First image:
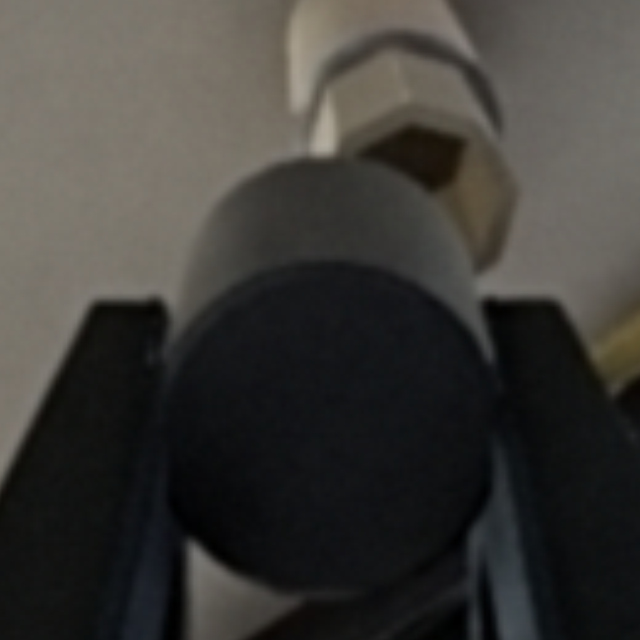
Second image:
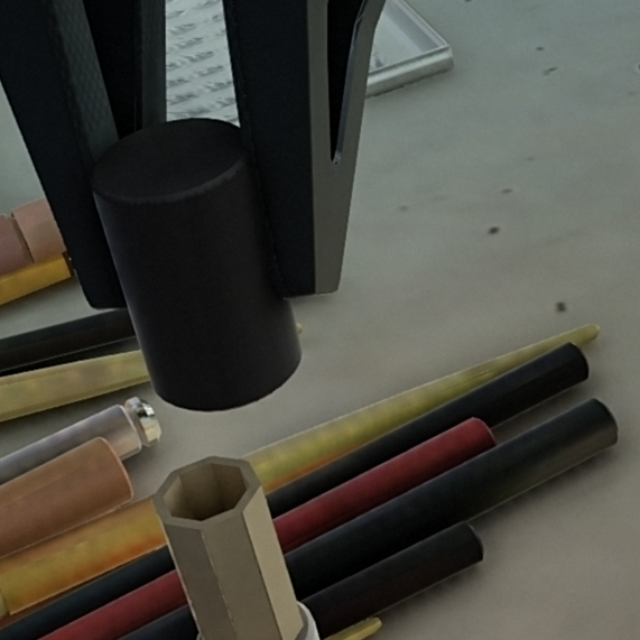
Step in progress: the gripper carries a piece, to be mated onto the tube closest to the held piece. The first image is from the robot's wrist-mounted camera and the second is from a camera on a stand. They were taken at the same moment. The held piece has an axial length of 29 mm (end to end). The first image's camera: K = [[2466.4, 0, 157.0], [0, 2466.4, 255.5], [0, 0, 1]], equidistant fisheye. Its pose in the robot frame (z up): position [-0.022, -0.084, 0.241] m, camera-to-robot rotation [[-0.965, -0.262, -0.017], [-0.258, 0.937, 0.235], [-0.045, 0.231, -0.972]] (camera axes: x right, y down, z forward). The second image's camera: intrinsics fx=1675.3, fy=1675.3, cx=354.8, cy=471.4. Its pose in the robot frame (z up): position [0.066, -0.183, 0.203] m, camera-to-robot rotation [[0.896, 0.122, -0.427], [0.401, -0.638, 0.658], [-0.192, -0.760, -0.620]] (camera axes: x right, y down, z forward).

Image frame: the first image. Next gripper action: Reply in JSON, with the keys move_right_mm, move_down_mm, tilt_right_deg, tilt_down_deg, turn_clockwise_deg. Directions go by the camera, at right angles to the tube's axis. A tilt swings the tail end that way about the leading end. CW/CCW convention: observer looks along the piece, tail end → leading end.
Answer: {"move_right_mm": 6.6, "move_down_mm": -2.4, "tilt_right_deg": 1, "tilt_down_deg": 0, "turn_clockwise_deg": 0}
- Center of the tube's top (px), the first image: [417, 202]
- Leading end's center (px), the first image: [327, 296]
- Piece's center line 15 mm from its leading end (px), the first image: [327, 362]
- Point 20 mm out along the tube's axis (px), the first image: [436, 270]
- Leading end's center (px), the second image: [227, 368]
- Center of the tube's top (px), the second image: [206, 491]
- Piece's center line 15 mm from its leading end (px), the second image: [199, 263]
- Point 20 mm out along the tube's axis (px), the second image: [165, 365]
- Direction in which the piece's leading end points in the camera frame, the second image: [0.17, 0.76, 0.62]
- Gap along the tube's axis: 17.2 mm
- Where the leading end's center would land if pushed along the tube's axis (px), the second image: [260, 476]
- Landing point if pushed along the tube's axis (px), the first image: [322, 235]
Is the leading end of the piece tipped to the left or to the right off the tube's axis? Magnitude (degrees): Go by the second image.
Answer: 1° left
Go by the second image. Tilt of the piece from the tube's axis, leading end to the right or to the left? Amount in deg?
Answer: 1° left
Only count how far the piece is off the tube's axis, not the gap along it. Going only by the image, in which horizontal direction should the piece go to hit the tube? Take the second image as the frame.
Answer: Leftward
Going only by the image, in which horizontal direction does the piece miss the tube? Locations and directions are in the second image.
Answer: Rightward
